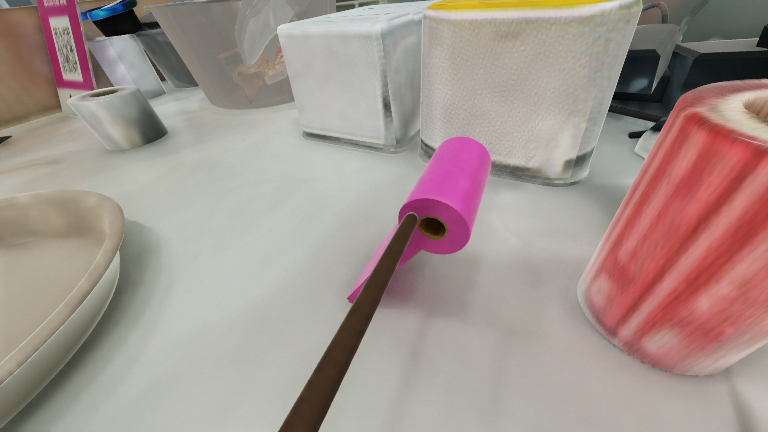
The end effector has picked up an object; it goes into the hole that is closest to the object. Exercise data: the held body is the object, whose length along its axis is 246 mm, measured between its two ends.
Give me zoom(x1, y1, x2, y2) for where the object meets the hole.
zoom(370, 140, 530, 300)
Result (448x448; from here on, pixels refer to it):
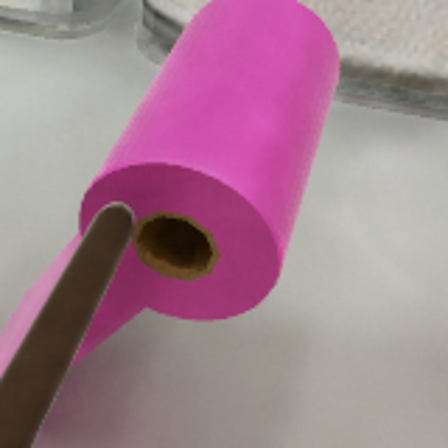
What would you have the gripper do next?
Move the object 6 mm right and 3 mm to the far side. Then push it straight in.
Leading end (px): (120, 214)
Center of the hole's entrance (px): (174, 247)
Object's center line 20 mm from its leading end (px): (41, 362)
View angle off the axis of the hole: 45°
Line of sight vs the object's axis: 43°
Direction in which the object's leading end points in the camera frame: [0.39, -0.60, 0.70]
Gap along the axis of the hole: 2 mm
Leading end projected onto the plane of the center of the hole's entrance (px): (128, 199)
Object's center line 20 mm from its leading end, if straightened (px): (38, 365)
